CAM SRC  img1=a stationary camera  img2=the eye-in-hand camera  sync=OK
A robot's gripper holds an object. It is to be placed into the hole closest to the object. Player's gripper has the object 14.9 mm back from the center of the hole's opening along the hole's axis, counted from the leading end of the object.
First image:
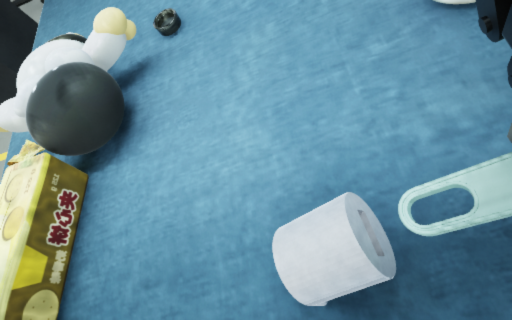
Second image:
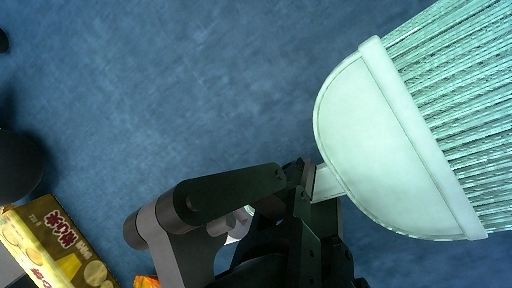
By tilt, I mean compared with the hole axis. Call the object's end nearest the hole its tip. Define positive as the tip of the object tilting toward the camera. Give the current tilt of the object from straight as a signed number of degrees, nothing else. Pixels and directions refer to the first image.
3.5

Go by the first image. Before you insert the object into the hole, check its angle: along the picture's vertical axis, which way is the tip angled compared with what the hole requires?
Up

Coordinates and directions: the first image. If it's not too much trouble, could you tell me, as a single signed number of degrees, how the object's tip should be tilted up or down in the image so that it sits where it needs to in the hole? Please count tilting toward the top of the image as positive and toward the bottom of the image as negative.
-6.7°

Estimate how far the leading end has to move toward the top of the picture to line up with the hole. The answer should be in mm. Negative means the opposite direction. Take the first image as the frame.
0
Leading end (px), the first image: [401, 218]
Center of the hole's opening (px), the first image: [370, 232]
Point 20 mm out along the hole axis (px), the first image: [412, 214]
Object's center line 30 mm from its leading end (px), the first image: [478, 194]
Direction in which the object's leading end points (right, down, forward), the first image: [-0.79, 0.39, 0.47]
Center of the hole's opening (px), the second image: [237, 213]
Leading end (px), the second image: [248, 208]
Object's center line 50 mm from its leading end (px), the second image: [300, 189]
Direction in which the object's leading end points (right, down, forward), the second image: [-0.73, 0.40, 0.55]
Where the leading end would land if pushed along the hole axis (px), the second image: [237, 212]
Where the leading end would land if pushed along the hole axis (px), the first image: [370, 231]
